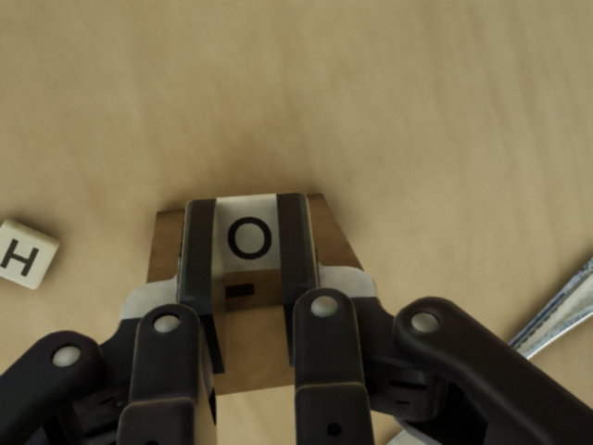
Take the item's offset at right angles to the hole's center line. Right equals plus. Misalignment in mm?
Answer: 10.5 mm

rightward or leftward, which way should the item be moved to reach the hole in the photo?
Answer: leftward

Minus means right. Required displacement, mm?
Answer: 10.5 mm

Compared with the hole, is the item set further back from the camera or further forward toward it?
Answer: Further back

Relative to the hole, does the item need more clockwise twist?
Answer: No.
